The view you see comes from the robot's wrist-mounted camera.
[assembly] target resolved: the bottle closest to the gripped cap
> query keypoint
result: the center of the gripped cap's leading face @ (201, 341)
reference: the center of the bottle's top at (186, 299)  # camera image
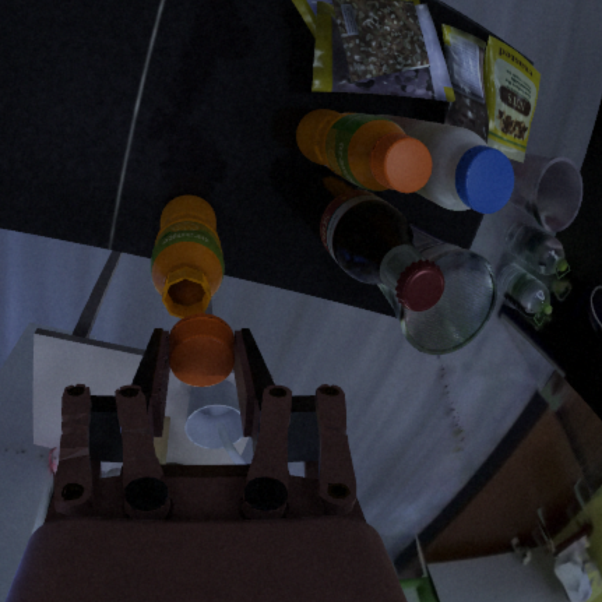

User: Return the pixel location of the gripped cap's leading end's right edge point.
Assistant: (234, 341)

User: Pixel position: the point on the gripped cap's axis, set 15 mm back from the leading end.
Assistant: (202, 360)

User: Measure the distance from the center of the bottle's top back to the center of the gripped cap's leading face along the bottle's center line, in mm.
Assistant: 32.1 mm

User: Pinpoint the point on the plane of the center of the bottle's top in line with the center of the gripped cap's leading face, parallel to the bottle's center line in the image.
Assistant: (200, 310)

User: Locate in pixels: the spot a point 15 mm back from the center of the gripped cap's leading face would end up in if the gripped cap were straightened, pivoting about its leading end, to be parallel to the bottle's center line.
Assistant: (202, 358)

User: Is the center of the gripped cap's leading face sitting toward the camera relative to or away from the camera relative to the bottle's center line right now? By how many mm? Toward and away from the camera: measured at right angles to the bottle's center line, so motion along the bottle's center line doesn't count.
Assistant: away, 7.0 mm

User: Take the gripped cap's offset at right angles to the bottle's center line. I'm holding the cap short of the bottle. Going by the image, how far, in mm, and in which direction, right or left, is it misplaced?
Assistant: 7.5 mm, right

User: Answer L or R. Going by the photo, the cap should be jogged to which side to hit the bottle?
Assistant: L
